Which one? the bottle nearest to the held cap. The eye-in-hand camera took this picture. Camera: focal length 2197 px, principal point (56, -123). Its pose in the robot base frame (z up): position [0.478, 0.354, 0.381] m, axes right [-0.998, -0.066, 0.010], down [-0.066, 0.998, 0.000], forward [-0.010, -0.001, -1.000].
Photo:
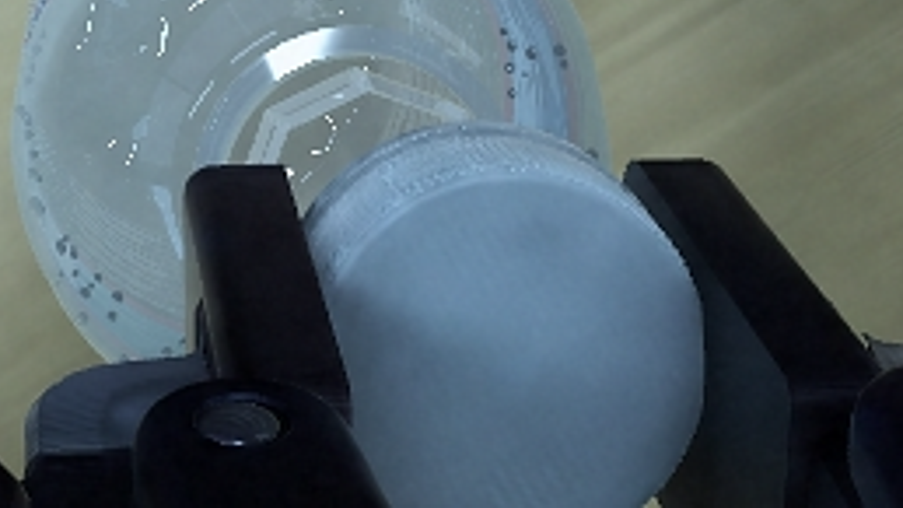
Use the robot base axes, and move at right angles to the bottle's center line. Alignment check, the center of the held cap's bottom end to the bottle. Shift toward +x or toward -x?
+x
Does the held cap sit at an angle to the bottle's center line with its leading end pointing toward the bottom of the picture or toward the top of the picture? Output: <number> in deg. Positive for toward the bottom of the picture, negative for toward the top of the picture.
-4.2
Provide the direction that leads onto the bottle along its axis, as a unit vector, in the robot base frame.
[0.00, 0.00, -1.00]
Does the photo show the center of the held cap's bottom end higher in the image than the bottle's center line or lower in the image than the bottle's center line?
lower
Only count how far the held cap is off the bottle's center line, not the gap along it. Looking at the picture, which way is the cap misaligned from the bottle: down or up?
Down
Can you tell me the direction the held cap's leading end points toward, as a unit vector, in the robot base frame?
[0.01, -0.07, -1.00]
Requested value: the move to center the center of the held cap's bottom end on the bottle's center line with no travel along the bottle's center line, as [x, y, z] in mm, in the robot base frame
[1.7, -2.4, 0.0]
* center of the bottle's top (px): (375, 209)
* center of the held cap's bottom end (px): (472, 317)
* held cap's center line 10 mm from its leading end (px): (502, 358)
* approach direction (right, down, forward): [-0.01, 0.00, 1.00]
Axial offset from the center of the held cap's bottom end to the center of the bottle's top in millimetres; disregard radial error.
Can't tell exactly when looking along the axis: roughly 26 to 47 mm. A side view would help.
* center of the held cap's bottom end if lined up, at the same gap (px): (450, 282)
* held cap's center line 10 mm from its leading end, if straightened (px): (501, 347)
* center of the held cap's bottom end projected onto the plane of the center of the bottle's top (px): (393, 237)
